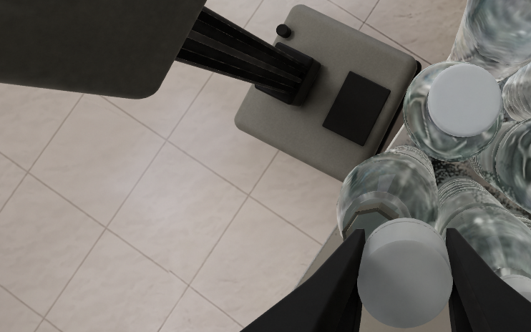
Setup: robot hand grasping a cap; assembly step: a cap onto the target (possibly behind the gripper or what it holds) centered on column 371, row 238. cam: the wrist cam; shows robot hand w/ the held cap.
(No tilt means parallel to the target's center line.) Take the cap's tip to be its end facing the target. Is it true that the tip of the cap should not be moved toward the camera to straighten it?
Yes

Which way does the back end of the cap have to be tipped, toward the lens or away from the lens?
Toward the lens

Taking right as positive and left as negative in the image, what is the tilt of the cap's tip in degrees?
-7°

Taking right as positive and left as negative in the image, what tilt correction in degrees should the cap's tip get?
7°

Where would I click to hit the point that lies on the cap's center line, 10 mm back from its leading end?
[405, 276]

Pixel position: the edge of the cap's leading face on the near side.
[419, 219]

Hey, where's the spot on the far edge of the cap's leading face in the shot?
[390, 296]

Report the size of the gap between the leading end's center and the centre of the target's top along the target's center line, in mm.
15.4

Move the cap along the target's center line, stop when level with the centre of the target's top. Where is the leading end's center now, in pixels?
[407, 242]
